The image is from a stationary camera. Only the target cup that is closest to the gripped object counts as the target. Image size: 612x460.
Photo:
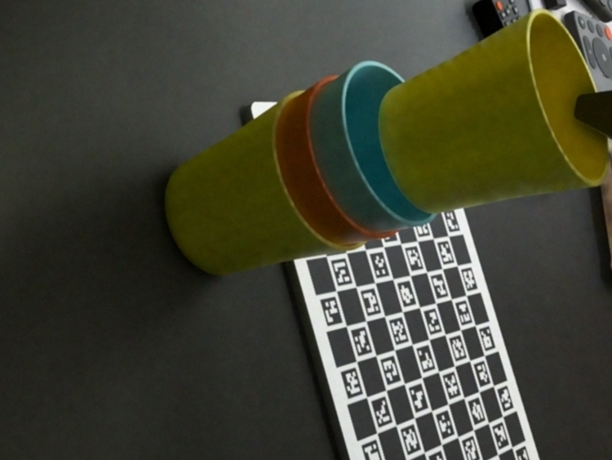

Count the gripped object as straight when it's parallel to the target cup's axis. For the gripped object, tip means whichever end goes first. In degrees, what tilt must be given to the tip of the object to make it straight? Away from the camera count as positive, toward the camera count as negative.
+3°

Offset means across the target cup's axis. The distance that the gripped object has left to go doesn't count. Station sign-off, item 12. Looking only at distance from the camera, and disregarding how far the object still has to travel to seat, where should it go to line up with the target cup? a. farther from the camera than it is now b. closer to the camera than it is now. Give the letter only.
b

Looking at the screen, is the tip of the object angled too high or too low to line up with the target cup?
Too high

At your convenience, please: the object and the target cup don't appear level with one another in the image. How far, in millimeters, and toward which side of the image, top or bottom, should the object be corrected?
Toward the top, 7 mm

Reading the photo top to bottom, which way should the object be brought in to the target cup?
Toward the top

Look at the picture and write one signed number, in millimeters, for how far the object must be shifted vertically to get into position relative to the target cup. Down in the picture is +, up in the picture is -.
-7 mm
